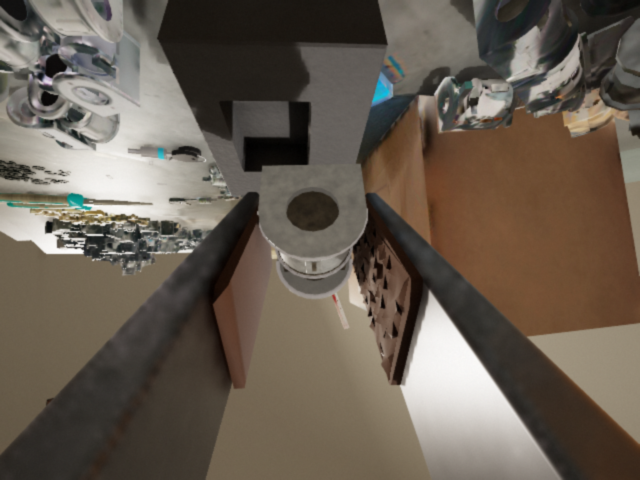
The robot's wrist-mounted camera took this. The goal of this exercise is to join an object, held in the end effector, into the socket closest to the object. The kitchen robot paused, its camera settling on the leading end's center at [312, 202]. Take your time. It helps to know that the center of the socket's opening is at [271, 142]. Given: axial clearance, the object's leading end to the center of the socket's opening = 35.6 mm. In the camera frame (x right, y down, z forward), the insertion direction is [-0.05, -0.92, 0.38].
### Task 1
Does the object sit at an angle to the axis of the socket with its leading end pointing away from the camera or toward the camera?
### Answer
Away

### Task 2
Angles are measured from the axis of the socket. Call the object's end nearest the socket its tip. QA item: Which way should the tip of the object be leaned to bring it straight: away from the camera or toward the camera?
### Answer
The tip should be leaned 5° toward the camera.

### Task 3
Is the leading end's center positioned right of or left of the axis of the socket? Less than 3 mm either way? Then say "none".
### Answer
Right

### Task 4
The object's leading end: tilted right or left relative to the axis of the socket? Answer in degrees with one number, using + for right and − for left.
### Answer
1

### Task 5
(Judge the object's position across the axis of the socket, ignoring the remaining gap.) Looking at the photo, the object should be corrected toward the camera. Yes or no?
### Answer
No

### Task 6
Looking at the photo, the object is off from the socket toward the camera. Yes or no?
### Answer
Yes

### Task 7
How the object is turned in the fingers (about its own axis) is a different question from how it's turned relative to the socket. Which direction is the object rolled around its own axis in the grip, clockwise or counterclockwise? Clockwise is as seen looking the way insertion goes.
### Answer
Counterclockwise

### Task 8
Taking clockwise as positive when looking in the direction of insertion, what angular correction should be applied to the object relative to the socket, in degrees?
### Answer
3°

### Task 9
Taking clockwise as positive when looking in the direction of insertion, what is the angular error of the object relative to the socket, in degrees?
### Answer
-3°

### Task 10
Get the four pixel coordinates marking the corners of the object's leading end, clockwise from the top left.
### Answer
[262, 165], [360, 163], [348, 228], [279, 230]

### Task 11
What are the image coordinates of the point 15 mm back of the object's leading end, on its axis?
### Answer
[313, 240]

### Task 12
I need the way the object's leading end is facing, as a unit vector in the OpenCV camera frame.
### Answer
[-0.03, -0.88, 0.47]

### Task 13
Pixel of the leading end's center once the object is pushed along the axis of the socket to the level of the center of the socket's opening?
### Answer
[309, 125]

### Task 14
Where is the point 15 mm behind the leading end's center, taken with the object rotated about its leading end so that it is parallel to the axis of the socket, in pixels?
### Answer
[314, 242]
